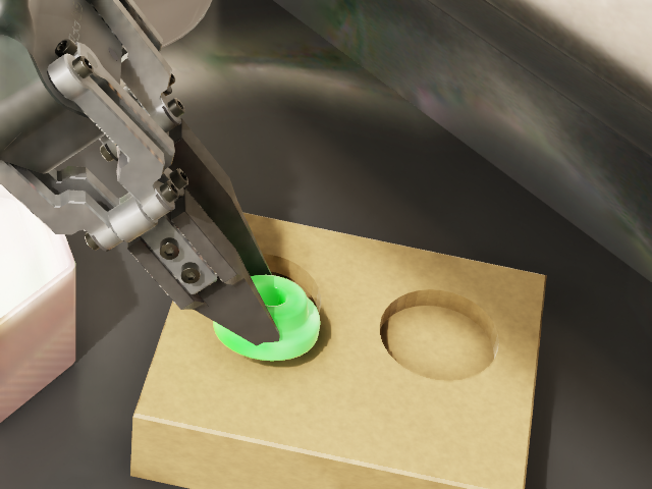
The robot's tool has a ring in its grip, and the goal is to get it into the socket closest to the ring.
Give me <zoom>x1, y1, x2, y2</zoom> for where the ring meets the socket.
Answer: <zoom>70, 179, 380, 489</zoom>
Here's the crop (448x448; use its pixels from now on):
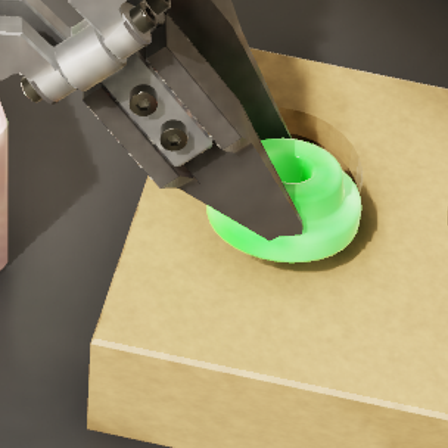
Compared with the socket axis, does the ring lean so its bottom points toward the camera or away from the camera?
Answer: Toward
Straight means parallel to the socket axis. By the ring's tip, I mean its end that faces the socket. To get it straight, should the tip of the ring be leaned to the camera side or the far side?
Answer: Lean it 12° to the far side.
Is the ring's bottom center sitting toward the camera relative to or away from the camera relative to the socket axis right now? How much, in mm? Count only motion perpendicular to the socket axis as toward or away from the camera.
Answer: Toward, 18.5 mm
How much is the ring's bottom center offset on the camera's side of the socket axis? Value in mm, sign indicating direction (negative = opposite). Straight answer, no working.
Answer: 18.5
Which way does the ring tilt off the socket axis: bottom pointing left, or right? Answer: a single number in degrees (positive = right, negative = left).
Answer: -1
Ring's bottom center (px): (282, 217)
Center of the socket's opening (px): (276, 169)
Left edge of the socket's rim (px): (190, 158)
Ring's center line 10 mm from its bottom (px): (287, 179)
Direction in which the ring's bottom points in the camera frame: [-0.14, 0.83, 0.54]
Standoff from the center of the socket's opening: 5.4 mm
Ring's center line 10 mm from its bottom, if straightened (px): (286, 185)
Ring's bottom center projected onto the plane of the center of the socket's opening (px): (280, 233)
